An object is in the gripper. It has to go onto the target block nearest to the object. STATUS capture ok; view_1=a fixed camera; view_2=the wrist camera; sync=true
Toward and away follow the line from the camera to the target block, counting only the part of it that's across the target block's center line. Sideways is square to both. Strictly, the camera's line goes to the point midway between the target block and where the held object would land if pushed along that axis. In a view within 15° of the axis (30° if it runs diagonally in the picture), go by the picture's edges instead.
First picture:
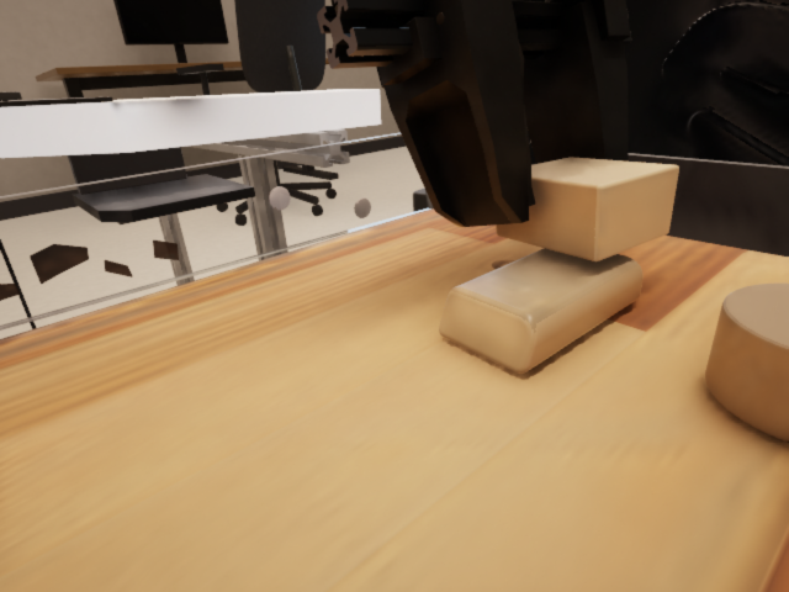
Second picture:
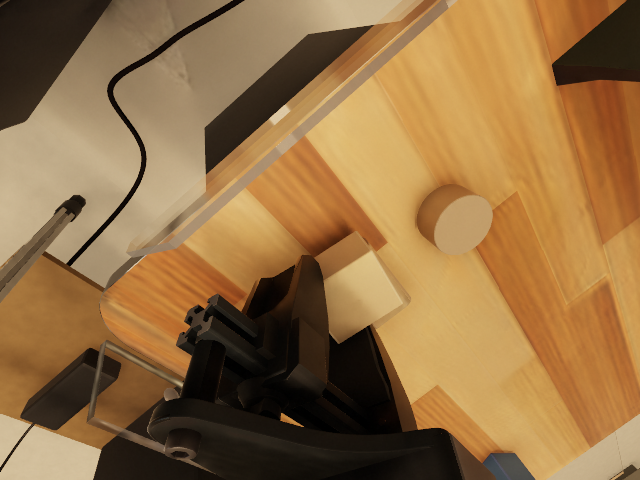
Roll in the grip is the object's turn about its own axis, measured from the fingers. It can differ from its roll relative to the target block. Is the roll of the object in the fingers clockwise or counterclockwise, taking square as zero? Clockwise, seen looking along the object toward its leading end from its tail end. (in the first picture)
Clockwise

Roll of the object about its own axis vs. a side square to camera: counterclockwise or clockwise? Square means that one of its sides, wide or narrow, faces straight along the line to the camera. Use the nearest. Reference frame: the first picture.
Clockwise

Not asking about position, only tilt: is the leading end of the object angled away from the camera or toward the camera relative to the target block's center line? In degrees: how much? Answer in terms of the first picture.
Toward, 1 degree

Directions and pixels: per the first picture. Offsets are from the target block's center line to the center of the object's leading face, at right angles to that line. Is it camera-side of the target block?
No.

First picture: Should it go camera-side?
Yes.

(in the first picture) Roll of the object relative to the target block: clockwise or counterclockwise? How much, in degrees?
Clockwise, 6 degrees

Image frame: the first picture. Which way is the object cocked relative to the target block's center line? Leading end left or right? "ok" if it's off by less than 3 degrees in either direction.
ok

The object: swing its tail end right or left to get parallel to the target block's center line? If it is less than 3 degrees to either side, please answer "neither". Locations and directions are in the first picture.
neither

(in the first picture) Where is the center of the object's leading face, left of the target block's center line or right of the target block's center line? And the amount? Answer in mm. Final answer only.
Right, 6.0 mm
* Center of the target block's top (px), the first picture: (547, 271)
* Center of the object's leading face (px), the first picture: (578, 235)
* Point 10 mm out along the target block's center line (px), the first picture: (551, 226)
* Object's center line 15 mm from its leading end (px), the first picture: (584, 173)
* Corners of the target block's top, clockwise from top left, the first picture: (447, 286), (558, 239), (640, 257), (532, 318)
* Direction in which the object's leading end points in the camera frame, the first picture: [0.07, 0.92, 0.40]
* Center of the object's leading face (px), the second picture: (340, 275)
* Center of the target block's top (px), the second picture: (372, 293)
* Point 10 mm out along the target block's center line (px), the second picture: (382, 307)
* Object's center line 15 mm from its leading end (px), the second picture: (352, 297)
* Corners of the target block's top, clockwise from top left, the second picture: (327, 280), (368, 248), (412, 304), (376, 332)
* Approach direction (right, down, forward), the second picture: [-0.27, -0.44, 0.86]
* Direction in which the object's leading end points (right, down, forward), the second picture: [-0.25, -0.45, 0.86]
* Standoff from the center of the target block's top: 2.1 mm
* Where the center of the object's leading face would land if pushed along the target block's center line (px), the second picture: (338, 272)
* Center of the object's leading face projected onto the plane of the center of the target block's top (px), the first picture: (577, 243)

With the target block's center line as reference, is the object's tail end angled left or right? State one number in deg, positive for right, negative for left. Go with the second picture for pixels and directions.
-1

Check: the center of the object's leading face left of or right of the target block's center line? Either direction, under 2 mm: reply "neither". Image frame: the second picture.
Left
